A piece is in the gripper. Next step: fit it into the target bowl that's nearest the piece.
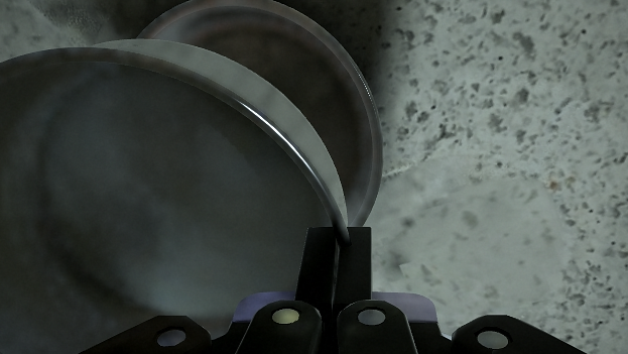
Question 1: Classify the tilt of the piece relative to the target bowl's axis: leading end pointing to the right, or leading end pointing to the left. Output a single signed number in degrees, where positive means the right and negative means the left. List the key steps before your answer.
Leading end at x=182, y=200
30 mm back along its center line: x=144, y=252
If it were straight, that would be at x=127, y=239
The difference has a component of 15.4 px to the right
At about 3.43 px/mm, that's 15.4 / 3.43 = 4.5 mm
Its rear end leans asin(4.5 / 30) = 9° that way, so its leading end points to the left
So: -9

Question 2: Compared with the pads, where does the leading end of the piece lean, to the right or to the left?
right

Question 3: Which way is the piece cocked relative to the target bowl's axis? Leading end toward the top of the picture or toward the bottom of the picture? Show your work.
Leading end at x=182, y=200
30 mm back along its center line: x=144, y=252
If it were straight, that would be at x=127, y=239
The difference has a component of 12.1 px toward the bottom of the picture
At about 3.53 px/mm, that's 12.1 / 3.53 = 3.4 mm
Its rear end leans asin(3.4 / 30) = 7° that way, so its leading end points toward the top of the picture
So: up

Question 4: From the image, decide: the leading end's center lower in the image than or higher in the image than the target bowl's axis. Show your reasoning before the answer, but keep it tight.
Leading end at x=182, y=200, target bowl at x=236, y=148
Gap along the axis ≈ 84.7 mm
Pushed straight in, it lands at x=273, y=135
Its miss has a component of 15.6 px toward the top of the picture
Scale that way ≈ 2.17 px/mm
Offset = 15.6 / 2.17 = 7.2 mm
So: higher

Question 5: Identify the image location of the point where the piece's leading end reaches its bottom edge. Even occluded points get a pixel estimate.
x=197, y=319

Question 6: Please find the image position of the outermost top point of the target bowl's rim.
x=229, y=1

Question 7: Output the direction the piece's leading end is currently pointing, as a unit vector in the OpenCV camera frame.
[0.12, -0.42, 0.90]

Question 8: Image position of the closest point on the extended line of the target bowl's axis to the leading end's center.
x=133, y=216
